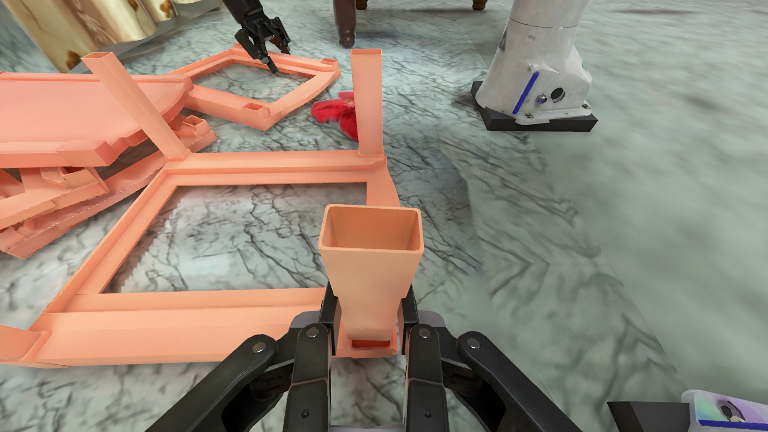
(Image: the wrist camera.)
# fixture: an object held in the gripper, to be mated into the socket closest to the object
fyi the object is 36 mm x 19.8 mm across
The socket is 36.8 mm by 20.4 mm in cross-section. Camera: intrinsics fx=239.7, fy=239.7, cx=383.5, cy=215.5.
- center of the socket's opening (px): [369, 334]
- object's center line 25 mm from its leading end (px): [369, 320]
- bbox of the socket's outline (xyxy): [348, 321, 391, 348]
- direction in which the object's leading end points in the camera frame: [-0.05, 0.60, 0.80]
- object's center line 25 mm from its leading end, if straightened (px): [368, 319]
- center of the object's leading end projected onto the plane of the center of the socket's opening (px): [369, 328]
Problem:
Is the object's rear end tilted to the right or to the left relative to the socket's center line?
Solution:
right
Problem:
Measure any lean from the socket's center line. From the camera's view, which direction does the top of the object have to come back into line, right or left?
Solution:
Left
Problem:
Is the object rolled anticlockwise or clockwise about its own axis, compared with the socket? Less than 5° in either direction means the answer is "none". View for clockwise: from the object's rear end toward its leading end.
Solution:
none
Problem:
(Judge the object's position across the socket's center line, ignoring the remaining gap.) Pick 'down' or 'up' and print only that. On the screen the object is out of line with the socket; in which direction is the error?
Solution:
up
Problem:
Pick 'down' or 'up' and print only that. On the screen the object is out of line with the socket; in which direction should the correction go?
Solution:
down
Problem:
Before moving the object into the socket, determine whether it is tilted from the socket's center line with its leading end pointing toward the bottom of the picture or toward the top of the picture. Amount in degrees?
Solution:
2° up
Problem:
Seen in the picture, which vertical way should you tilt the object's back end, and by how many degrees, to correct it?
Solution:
Up, 2°
